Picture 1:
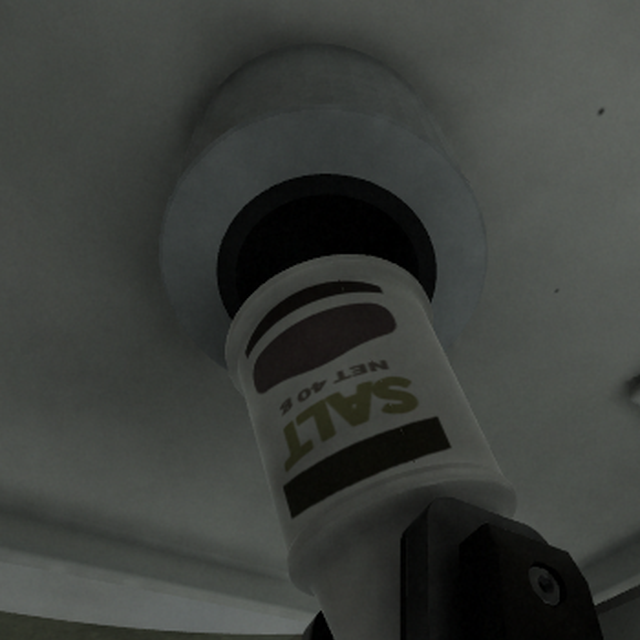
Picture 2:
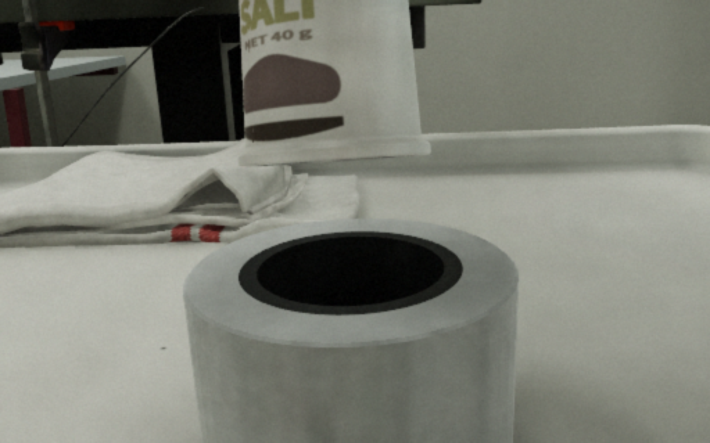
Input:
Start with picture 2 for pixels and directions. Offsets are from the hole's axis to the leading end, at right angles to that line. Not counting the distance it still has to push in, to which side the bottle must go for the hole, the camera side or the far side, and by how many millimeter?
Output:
To the far side, 2.2 mm.
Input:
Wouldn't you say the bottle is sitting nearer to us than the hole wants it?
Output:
Yes
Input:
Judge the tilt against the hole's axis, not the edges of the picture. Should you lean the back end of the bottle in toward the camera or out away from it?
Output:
toward
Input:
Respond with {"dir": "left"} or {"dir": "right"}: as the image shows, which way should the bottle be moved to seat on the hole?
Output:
{"dir": "right"}
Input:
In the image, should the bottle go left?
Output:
No
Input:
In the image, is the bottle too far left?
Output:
Yes
